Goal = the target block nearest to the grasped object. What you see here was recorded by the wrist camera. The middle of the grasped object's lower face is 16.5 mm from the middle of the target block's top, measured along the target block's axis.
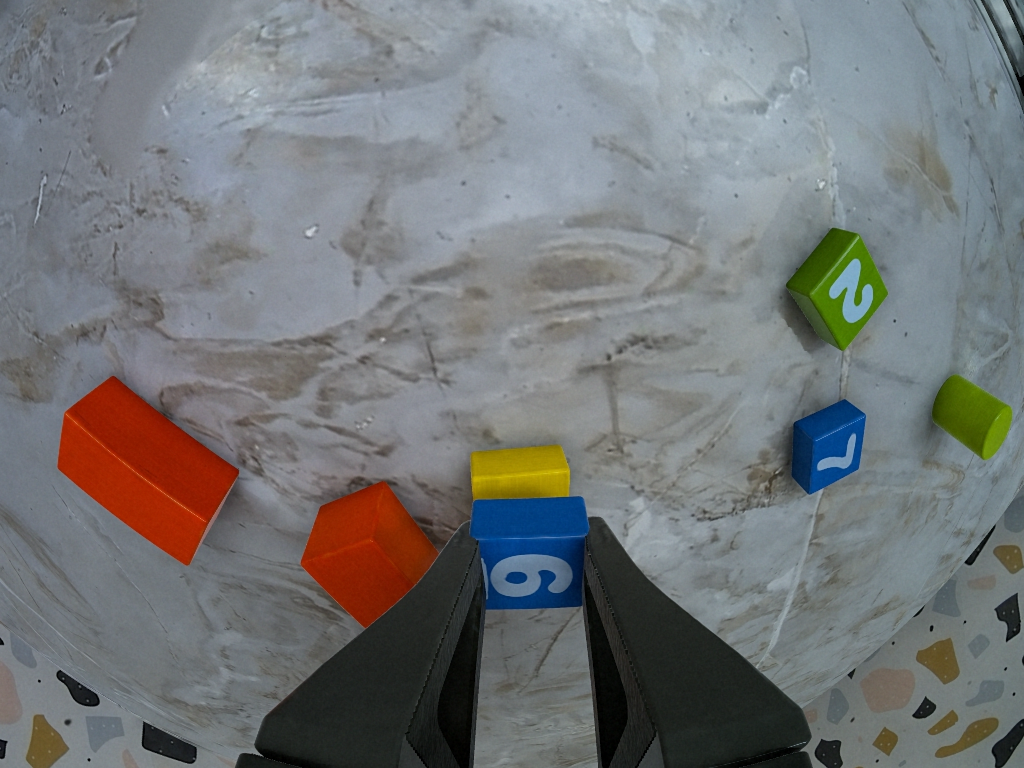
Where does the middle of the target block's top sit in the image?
[522, 512]
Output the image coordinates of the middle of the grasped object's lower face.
[529, 535]
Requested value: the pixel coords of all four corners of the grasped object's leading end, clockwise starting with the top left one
[472, 497], [584, 493], [579, 567], [481, 570]
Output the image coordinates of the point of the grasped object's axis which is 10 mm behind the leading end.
[530, 563]
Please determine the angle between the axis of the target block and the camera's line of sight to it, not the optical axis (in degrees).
41.0
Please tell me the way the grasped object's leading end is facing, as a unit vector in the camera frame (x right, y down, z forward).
[0.01, -0.44, 0.90]
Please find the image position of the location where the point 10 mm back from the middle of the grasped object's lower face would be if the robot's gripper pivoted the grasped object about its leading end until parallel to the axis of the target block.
[534, 562]
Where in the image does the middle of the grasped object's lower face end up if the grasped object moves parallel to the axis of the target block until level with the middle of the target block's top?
[522, 497]
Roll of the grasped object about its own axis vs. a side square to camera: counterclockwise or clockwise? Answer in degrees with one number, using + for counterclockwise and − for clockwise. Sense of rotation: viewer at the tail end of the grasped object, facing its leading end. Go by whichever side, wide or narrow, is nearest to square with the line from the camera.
-0.3
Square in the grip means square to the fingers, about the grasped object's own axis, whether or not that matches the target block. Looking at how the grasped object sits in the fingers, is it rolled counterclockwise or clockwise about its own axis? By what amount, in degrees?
0.6° clockwise
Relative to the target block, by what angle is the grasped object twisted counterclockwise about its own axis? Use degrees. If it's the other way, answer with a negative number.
+0.3
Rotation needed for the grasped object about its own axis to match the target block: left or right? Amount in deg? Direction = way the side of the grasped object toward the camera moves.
0.3° right
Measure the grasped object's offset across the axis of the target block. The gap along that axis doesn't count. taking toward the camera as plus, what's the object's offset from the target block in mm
+5.9 mm
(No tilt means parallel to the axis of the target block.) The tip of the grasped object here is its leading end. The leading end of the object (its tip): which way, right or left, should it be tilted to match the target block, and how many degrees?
Left, 6.1°
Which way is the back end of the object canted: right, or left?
It's canted left.
